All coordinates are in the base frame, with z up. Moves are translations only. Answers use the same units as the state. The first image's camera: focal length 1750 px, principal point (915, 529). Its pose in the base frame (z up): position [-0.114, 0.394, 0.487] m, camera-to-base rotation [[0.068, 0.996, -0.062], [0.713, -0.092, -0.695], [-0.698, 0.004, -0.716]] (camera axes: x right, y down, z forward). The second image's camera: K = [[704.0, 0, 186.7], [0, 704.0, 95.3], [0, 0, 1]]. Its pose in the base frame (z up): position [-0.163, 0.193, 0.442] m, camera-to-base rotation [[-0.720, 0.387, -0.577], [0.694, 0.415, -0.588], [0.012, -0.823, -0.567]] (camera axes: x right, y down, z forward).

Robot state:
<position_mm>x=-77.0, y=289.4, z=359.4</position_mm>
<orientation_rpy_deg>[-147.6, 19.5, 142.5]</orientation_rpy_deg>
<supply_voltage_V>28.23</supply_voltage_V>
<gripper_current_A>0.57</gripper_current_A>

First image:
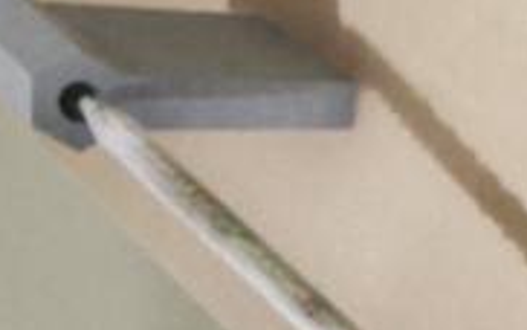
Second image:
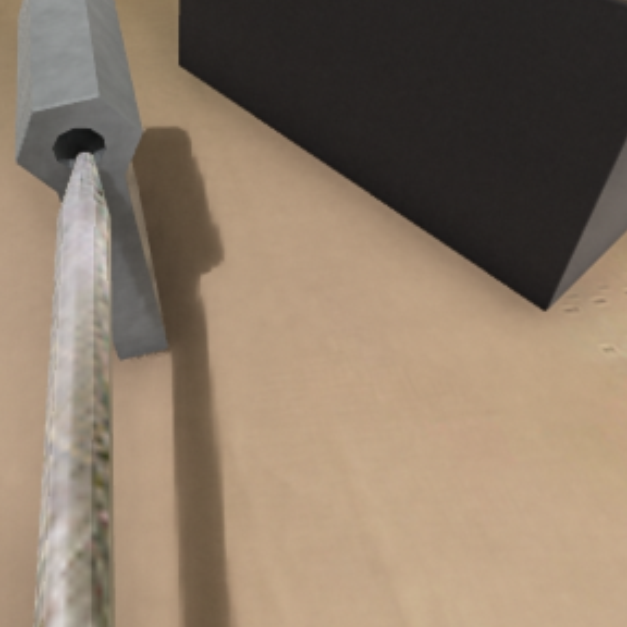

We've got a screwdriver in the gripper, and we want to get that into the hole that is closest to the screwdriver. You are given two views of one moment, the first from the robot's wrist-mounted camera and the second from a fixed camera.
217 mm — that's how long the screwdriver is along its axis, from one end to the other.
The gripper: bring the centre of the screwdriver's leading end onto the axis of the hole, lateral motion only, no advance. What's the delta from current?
x=0.5, y=-0.3, z=0.1
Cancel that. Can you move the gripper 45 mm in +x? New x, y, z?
x=-32.0, y=289.4, z=359.4
